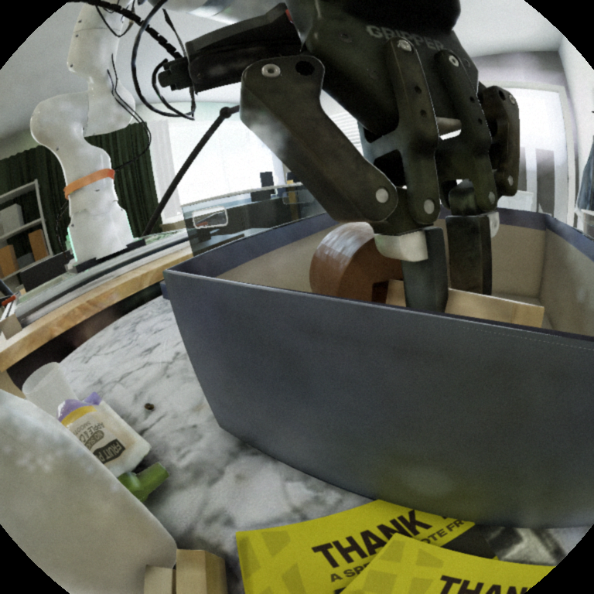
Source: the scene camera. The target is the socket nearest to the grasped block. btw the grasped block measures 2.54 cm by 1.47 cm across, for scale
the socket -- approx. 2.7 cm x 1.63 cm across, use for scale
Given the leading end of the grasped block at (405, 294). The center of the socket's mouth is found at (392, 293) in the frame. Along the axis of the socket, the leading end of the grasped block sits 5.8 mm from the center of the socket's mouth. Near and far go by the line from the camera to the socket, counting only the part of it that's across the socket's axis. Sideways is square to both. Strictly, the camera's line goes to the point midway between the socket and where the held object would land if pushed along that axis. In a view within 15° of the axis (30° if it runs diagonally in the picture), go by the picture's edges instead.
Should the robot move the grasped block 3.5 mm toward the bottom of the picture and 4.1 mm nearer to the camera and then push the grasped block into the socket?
Not yet. Tilt the grasped block's tail end 9.8 deg toward the bottom of the picture and 10.0 deg further from the camera, pivoting on its leading end. Roll it 13.1 deg anticlockwise, as seen from its tail end. Then make that move, and push it straight in.
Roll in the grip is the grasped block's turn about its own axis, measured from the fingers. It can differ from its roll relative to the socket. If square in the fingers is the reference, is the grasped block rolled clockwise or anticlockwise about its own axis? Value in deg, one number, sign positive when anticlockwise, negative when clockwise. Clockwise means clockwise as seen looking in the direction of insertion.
-22.2
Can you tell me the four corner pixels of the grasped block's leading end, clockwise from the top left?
(388, 279), (424, 284), (420, 309), (384, 306)
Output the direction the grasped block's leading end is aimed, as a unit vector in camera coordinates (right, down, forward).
[-0.19, -0.15, 0.97]
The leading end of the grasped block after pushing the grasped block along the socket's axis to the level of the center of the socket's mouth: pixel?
(399, 291)
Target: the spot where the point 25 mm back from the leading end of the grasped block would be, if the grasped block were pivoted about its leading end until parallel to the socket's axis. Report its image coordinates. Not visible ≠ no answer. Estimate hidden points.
(435, 313)
